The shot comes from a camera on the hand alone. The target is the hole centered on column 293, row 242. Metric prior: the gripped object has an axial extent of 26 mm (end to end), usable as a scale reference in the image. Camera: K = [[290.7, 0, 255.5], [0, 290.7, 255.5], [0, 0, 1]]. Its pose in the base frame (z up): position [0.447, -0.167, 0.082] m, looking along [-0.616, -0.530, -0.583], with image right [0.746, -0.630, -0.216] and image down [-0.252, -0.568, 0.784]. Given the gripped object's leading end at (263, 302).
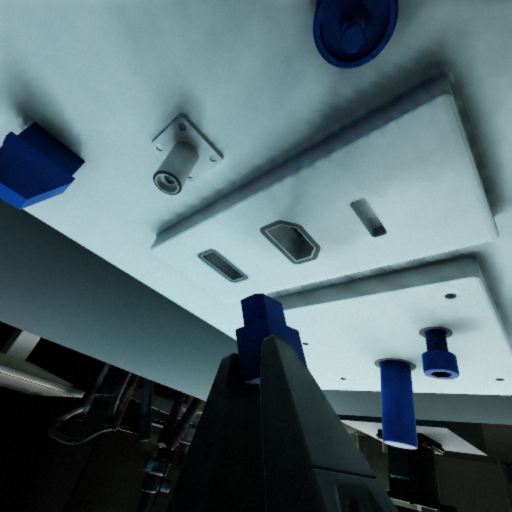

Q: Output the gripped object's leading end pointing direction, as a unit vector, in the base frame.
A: [-0.25, 0.27, -0.93]

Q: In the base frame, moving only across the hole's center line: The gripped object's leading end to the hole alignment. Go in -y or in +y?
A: +y

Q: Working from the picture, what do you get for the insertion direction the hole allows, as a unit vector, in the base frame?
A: [0.00, 0.00, -1.00]

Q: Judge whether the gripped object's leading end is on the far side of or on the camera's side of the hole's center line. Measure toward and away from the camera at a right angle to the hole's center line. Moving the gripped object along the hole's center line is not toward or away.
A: Far side

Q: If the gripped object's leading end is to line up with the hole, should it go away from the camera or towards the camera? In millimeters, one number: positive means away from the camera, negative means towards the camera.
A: -13

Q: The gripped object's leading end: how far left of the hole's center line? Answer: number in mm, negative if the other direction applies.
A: 6

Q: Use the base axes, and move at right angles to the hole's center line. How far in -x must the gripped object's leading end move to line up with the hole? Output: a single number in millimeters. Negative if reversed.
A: -13
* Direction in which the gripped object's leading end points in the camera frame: [-0.15, -0.82, 0.55]
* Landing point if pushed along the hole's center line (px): (273, 260)
